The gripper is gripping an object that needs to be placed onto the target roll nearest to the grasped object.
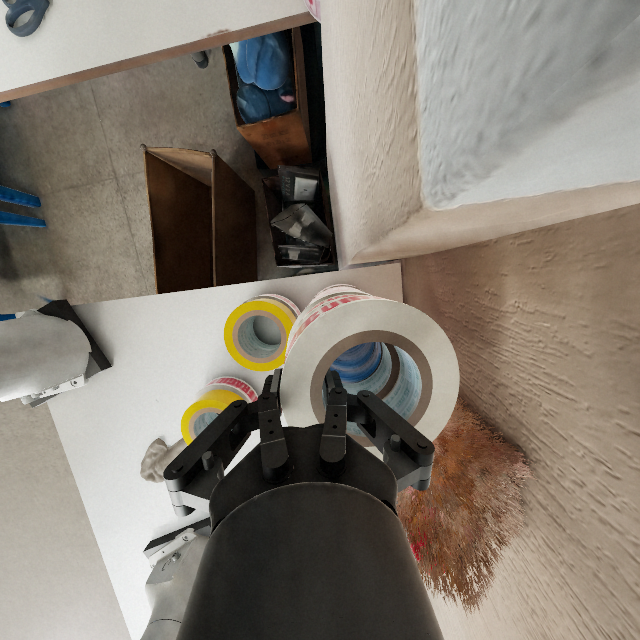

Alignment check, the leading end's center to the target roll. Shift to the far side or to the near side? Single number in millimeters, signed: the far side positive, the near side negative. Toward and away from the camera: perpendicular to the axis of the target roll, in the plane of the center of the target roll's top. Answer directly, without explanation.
2.5

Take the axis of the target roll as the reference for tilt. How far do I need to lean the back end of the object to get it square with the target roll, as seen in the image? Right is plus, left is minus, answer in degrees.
-7.3°

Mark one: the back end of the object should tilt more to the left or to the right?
left

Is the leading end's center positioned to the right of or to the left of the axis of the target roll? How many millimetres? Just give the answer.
Right, 5.6 mm

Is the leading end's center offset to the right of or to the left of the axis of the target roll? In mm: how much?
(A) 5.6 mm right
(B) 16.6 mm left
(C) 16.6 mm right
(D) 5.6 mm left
A

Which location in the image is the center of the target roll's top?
(352, 366)

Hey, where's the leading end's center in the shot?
(359, 370)

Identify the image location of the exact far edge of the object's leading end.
(375, 434)

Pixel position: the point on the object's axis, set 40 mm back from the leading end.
(372, 391)

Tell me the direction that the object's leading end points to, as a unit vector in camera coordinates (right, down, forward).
[-0.08, -0.18, 0.98]

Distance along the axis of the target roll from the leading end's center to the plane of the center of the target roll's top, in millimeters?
Can't tell exactly at this size: about 0 to 26 mm. A closer look would settle it.

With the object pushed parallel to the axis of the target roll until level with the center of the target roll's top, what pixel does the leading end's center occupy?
(357, 362)

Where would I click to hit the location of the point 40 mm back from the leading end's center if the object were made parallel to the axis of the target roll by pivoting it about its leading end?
(365, 391)
